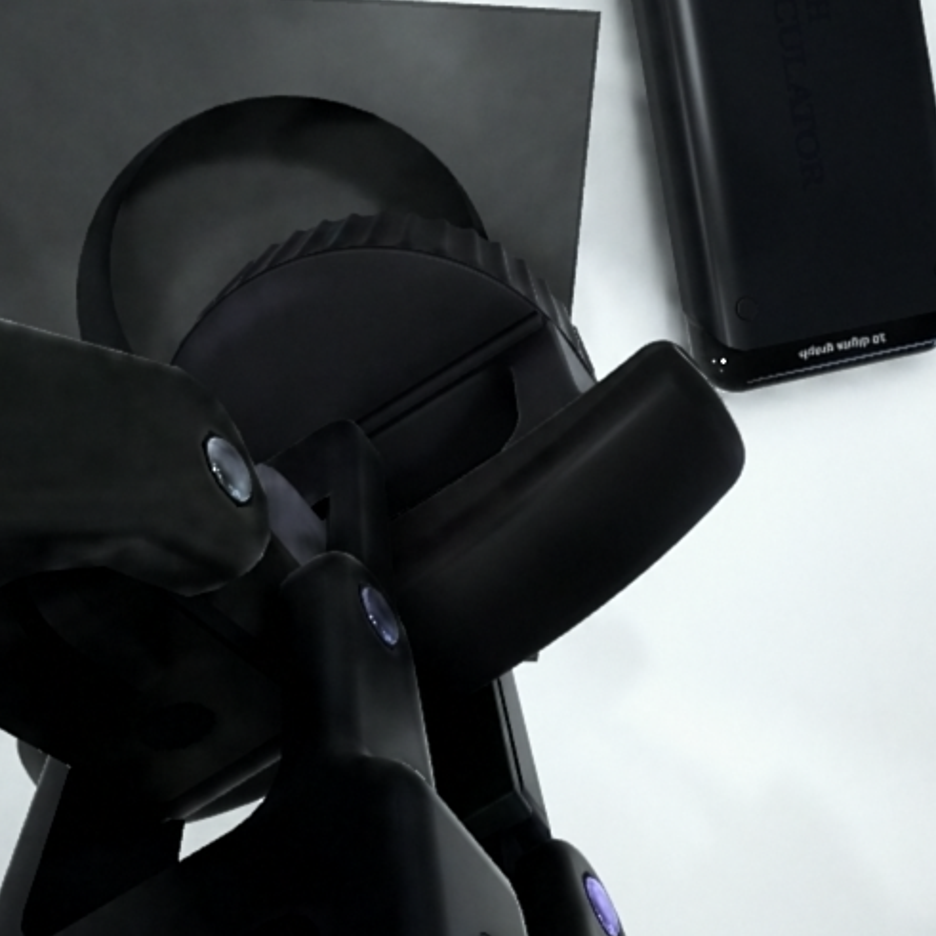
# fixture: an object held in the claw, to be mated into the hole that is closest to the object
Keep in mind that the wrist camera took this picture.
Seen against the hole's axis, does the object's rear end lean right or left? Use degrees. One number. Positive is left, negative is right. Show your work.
Leading end at [389, 405]
10 mm back along its center line: [385, 432]
If it were straight, that would be at [393, 428]
The difference has a component of 7.9 px left
At about 6.28 px/mm, that's 7.9 / 6.28 = 1.3 mm
Its rear end leans asin(1.3 / 10) = 7° that way, so its leading end points right
So: 7
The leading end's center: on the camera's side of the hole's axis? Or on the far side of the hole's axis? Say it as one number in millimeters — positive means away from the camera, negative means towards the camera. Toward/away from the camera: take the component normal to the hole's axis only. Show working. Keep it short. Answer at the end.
Leading end at [389, 405], hole at [290, 308]
Gap along the axis ≈ 8.5 mm
Pushed straight in, it lands at [387, 388]
Its miss has a component of 80.2 px away from the camera
Scale that way ≈ 5.45 px/mm
Offset = 80.2 / 5.45 = 14.7 mm
So: 14.7
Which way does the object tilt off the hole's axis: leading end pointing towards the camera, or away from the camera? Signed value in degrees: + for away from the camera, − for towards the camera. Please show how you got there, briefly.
If it were straight, the object would be seen about 21° from end-on
It's seen about 26° from end-on
Its rear end leans 26 - 21 = 5° away from the camera, so its leading end points towards the camera
So: -5
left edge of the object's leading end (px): [191, 396]
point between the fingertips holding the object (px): [359, 562]
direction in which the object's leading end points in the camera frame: [0.06, -0.31, 0.95]
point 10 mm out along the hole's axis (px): [287, 324]
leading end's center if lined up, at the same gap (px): [287, 322]
